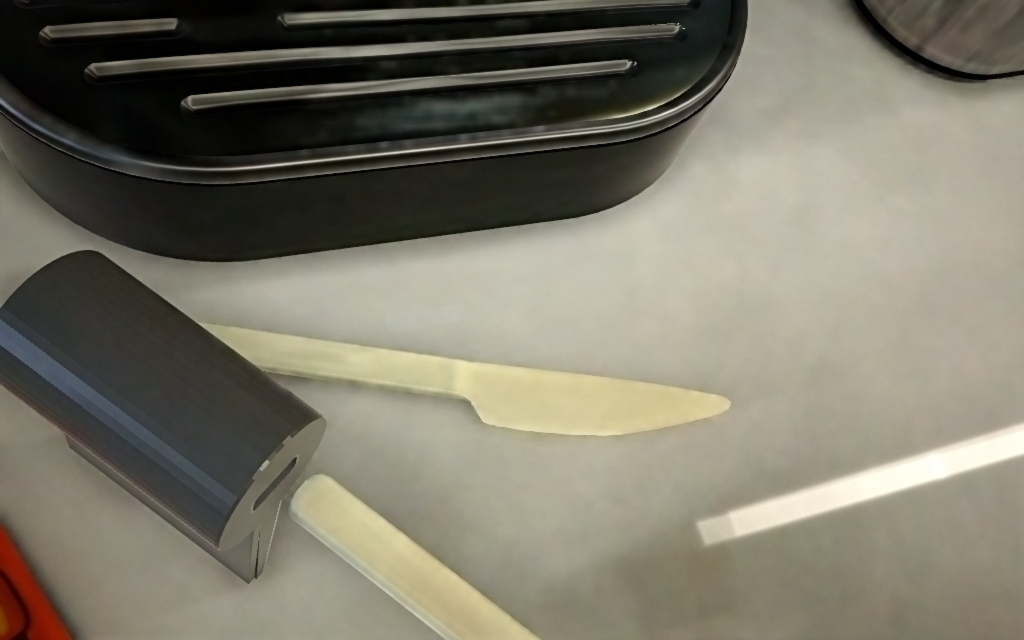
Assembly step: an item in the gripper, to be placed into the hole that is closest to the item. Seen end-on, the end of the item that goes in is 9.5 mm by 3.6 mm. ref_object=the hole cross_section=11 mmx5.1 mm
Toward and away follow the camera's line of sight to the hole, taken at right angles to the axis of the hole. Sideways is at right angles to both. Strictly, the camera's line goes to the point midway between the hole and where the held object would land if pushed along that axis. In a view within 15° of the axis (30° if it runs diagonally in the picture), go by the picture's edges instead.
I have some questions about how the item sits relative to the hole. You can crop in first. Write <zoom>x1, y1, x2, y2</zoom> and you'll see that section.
<zoom>210, 370, 480, 640</zoom>
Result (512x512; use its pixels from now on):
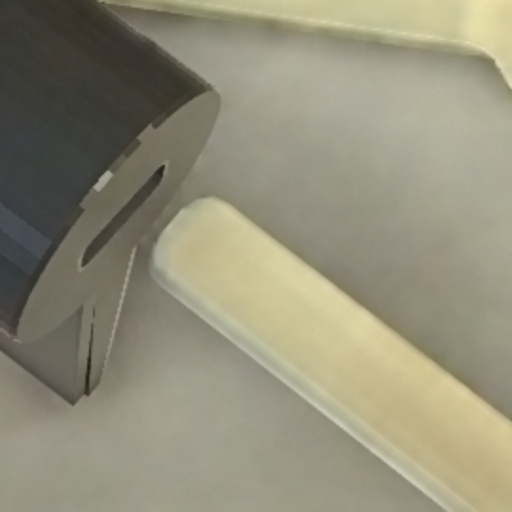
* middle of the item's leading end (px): (170, 224)
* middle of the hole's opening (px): (123, 215)
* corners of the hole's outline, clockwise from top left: (166, 159), (161, 183), (80, 272), (83, 250)
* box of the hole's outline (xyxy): [80, 159, 166, 272]
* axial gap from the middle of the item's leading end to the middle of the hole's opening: 3 mm
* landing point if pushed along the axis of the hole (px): (141, 202)
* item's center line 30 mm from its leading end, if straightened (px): (437, 423)

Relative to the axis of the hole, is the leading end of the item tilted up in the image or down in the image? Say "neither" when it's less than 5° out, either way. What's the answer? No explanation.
neither

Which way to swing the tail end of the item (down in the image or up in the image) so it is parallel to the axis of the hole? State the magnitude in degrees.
up, 1°

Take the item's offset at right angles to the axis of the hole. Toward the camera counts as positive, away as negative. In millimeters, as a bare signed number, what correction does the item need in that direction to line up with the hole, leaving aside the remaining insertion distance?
3

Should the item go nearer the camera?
Yes

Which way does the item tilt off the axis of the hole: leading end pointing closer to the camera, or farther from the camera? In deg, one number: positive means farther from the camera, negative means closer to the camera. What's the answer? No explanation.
-6

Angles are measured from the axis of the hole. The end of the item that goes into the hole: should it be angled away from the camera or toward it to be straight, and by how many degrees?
Away from the camera, 6°

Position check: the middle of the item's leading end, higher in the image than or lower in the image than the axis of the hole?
higher
